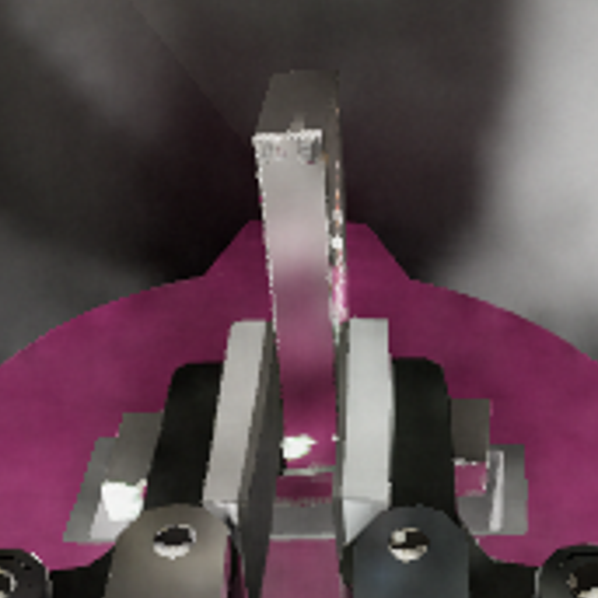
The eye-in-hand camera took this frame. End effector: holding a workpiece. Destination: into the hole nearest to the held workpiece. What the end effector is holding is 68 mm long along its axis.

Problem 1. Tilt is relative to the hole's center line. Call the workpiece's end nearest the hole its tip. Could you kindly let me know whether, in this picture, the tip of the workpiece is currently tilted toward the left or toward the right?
The tip is tilted toward the right.
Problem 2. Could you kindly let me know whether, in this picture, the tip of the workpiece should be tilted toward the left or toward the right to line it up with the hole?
The tip should be tilted toward the left.
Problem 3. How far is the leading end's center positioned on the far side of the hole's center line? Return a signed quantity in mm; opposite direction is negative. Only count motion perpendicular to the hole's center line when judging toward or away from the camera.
0.1
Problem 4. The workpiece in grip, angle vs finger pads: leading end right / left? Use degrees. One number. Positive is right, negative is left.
1
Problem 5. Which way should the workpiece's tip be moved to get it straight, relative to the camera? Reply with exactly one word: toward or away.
toward
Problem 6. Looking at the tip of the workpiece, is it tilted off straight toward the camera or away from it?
Away
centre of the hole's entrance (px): [303, 492]
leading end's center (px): [303, 476]
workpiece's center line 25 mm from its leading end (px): [289, 362]
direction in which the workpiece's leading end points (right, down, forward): [0.09, 0.70, 0.71]
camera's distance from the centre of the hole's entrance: 19.3 cm
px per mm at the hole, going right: 6.5
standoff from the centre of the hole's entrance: 3.3 mm
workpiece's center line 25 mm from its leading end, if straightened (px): [305, 348]
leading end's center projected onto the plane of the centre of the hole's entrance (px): [302, 491]
